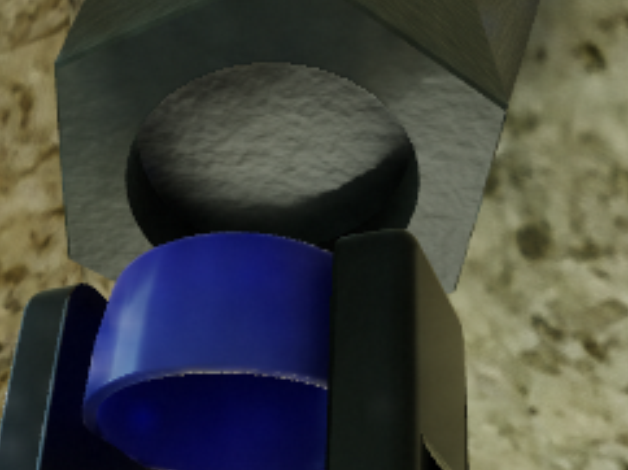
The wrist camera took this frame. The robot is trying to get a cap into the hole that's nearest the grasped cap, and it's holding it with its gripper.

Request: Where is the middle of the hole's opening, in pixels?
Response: [271, 191]
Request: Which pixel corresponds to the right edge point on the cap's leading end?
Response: [380, 309]
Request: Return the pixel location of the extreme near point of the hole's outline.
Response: [282, 62]
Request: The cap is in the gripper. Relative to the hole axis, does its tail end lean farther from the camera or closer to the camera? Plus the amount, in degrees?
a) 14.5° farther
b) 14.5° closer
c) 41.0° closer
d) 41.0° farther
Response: a
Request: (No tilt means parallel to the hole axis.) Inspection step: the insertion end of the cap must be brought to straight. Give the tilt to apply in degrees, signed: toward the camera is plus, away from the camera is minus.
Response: -14.5°
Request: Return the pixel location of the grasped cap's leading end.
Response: [246, 300]
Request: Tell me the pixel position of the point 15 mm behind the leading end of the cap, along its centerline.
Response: [236, 434]
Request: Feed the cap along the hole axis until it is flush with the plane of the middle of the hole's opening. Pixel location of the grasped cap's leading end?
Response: [255, 192]
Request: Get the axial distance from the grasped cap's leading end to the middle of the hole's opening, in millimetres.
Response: 17.9 mm
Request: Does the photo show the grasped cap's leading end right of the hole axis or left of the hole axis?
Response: left
